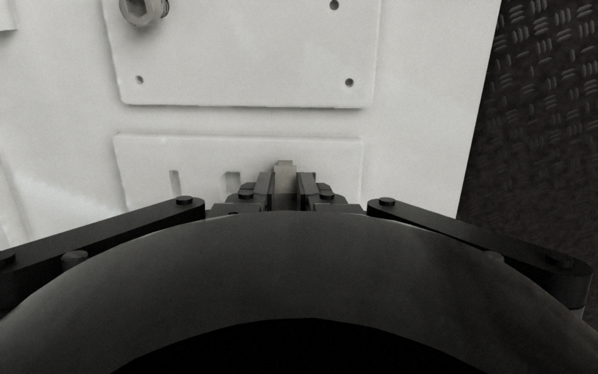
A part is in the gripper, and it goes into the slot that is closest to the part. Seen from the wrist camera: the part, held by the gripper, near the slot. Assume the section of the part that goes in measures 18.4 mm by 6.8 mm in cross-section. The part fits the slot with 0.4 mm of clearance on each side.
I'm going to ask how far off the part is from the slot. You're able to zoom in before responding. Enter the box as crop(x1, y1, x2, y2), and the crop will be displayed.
crop(220, 120, 330, 230)
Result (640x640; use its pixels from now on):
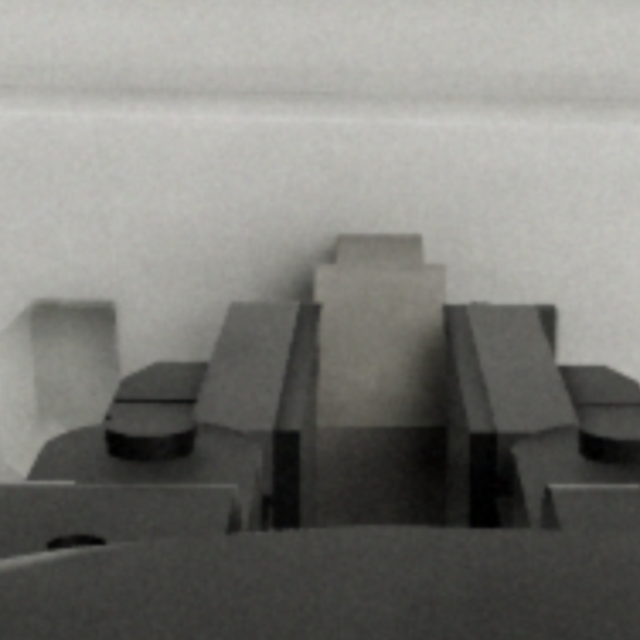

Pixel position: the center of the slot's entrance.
[508, 412]

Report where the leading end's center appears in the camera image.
[379, 340]

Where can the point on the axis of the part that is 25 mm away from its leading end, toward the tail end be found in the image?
[382, 484]

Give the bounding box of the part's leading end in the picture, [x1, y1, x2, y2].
[336, 234, 422, 442]

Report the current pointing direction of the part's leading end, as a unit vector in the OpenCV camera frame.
[-0.04, -0.43, 0.90]

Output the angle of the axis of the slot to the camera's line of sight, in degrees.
26.5°

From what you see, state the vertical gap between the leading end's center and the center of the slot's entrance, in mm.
1 mm

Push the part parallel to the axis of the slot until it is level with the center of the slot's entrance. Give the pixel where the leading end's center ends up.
[381, 334]

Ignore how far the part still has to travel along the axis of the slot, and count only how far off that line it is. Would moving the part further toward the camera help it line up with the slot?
No

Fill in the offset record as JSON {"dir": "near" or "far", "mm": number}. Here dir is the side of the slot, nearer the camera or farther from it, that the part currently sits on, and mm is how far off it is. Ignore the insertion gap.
{"dir": "near", "mm": 5}

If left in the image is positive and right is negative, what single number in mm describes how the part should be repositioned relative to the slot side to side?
-11 mm

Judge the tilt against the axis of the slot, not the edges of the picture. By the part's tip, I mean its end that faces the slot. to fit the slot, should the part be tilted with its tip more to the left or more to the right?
right

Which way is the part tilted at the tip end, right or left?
Left

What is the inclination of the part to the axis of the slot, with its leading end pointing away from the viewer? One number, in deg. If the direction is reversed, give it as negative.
1.3

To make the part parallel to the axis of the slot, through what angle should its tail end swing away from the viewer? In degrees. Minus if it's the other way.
1.3
